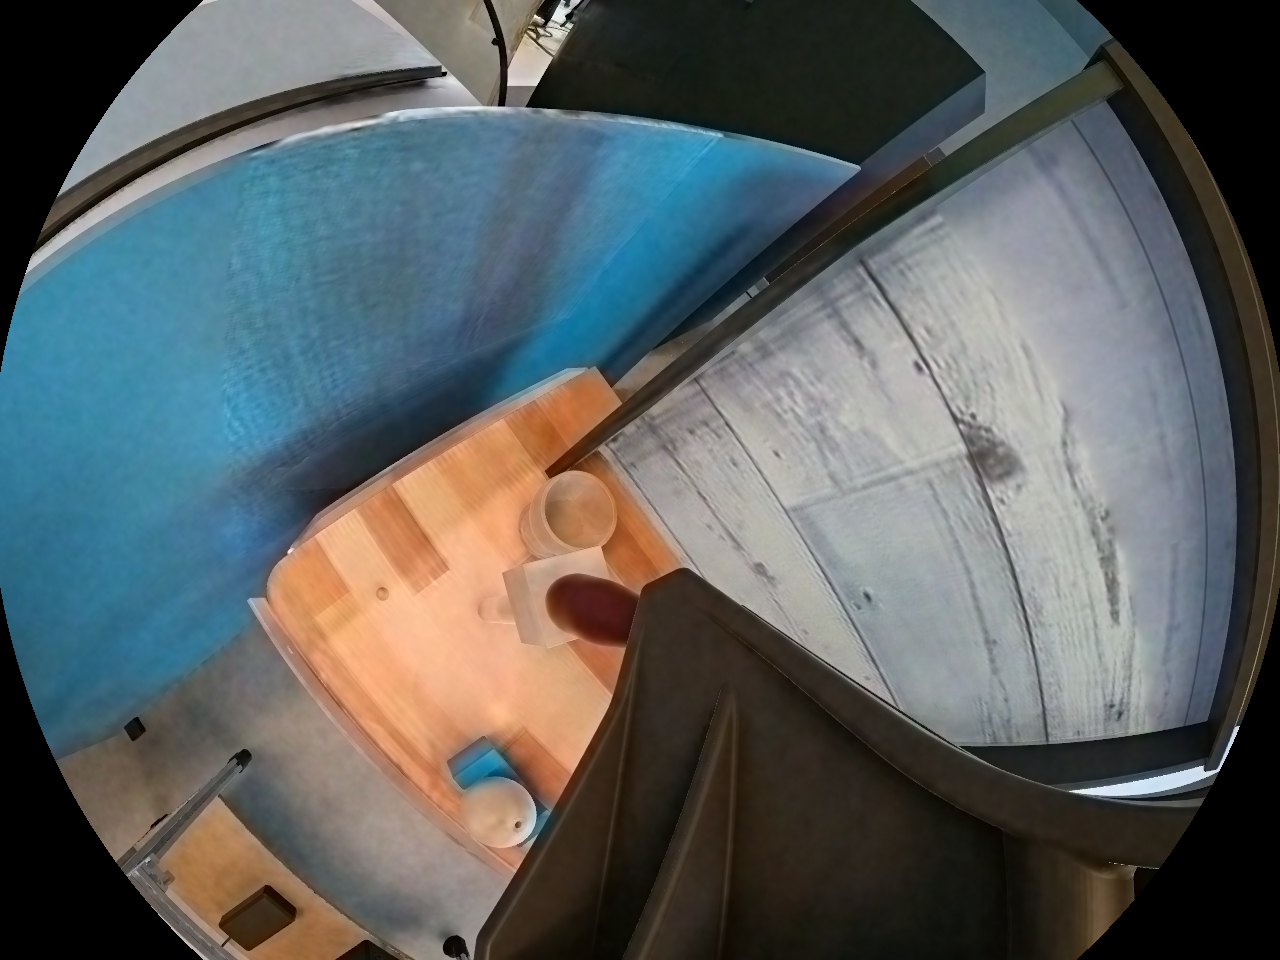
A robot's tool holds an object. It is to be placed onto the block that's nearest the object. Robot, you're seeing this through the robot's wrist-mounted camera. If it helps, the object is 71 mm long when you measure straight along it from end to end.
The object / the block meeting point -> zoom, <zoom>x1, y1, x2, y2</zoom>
<zoom>470, 490, 720, 740</zoom>
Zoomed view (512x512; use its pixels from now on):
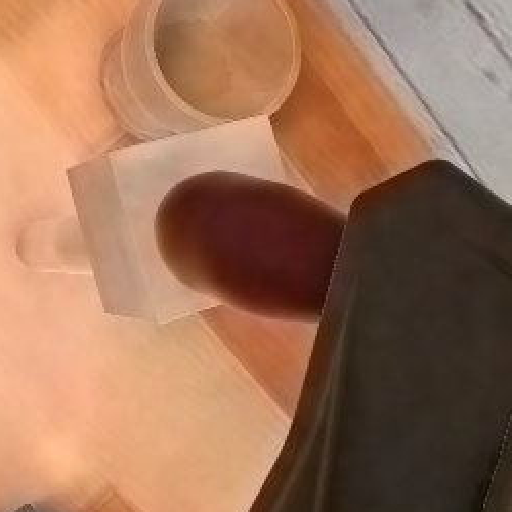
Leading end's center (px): (198, 226)
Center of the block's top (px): (215, 214)
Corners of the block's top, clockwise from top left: (107, 149), (269, 110), (315, 272), (157, 325)
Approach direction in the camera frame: [-0.51, 0.28, 0.82]
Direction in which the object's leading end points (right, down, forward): [-0.58, 0.08, 0.81]
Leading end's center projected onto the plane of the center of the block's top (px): (190, 227)
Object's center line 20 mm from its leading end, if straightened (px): (253, 220)

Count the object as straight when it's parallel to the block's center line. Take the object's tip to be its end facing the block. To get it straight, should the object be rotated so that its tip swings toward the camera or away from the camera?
Away from the camera

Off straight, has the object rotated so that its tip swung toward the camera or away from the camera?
Toward the camera

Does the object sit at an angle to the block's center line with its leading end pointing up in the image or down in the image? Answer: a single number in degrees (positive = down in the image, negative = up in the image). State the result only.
-12

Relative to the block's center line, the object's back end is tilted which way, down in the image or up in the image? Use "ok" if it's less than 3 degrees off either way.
Down

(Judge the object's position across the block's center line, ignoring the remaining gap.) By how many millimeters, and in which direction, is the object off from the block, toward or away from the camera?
4.4 mm toward the camera

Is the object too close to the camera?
Yes.

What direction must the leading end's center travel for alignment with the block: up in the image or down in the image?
Up

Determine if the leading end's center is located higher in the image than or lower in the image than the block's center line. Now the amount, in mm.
1.5 mm lower
